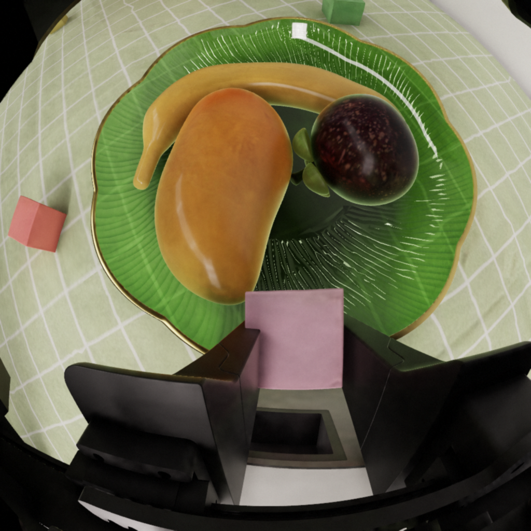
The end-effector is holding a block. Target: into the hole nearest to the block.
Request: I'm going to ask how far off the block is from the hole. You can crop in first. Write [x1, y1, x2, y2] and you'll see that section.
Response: [180, 261, 450, 531]
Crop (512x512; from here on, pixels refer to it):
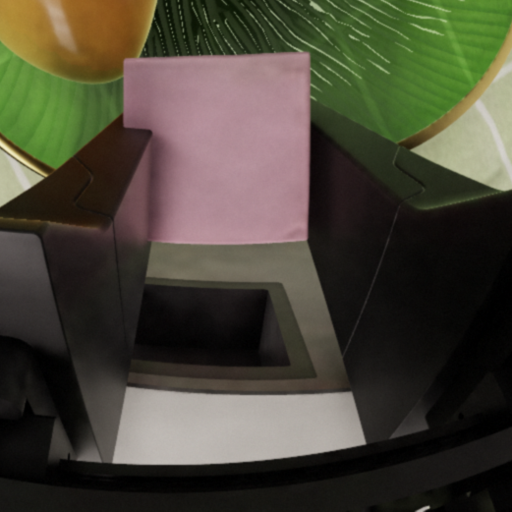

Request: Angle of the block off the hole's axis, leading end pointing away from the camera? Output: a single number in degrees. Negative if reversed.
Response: -2

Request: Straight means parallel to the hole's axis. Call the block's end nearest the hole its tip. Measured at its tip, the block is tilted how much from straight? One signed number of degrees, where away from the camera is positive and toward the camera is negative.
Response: -2°

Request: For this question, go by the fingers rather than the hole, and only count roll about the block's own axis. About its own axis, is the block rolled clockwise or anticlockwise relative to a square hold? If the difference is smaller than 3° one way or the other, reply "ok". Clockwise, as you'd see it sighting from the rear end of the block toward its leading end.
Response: clockwise

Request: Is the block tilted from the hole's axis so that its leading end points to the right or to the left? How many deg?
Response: right, 6°

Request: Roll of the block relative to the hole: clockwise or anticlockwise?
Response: clockwise

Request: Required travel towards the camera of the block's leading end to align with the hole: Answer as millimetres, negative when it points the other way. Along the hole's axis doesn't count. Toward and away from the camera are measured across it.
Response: 2.5

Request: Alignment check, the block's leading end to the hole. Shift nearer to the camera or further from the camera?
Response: nearer

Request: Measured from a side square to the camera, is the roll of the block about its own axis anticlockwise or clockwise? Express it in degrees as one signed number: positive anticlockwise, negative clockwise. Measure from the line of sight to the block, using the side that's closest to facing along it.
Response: -6
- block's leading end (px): [224, 219]
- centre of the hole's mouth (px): [199, 320]
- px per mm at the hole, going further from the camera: 2.2
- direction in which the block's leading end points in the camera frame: [0.02, 0.99, -0.15]
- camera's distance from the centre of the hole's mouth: 11.5 cm
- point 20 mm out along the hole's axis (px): [208, 238]

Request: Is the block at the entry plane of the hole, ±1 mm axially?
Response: no
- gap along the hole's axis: 23.7 mm
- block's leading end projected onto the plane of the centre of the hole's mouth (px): [213, 316]
